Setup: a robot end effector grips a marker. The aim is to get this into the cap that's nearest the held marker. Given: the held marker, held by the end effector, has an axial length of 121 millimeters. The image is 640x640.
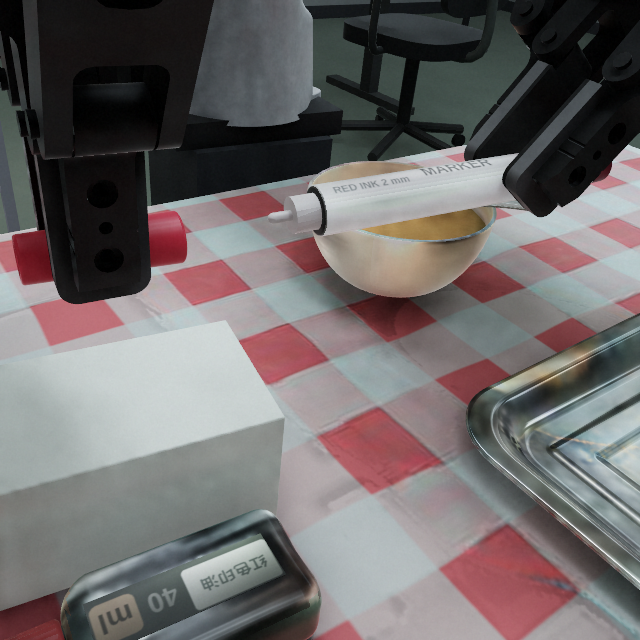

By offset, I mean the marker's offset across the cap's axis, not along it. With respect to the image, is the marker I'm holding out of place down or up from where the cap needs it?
up

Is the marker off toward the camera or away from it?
toward

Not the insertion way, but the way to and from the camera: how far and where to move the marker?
3 mm farther from the camera

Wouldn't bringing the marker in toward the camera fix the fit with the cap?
No

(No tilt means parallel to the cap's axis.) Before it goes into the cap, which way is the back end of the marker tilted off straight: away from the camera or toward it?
The back end is tilted 4.5° toward the camera.
